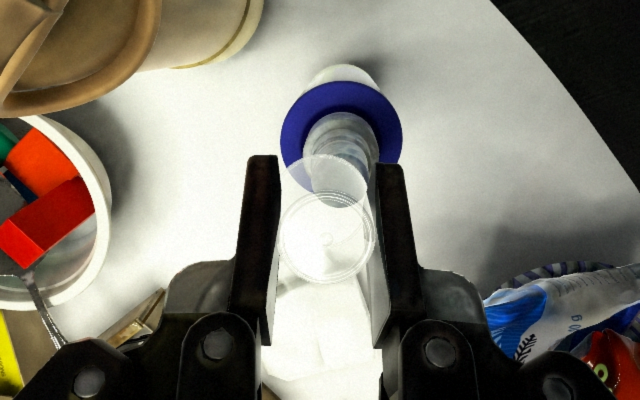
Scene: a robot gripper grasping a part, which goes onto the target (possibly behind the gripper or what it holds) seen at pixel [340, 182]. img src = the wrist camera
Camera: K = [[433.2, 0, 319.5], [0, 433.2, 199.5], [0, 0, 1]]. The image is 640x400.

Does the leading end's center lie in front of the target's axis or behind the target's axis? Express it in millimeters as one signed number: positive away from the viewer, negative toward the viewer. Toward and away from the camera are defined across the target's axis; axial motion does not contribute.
3.1

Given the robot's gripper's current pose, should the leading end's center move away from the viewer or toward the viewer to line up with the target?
Toward

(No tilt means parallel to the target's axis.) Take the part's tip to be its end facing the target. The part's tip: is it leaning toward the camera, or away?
away

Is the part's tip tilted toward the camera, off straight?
No.
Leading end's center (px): (321, 202)
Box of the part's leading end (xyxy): [272, 154, 369, 248]
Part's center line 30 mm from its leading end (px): (325, 235)
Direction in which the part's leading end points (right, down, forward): [-0.03, -0.23, 0.97]
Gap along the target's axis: 10.0 mm
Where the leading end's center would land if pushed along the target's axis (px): (322, 190)
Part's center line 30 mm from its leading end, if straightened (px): (315, 250)
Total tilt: 8°
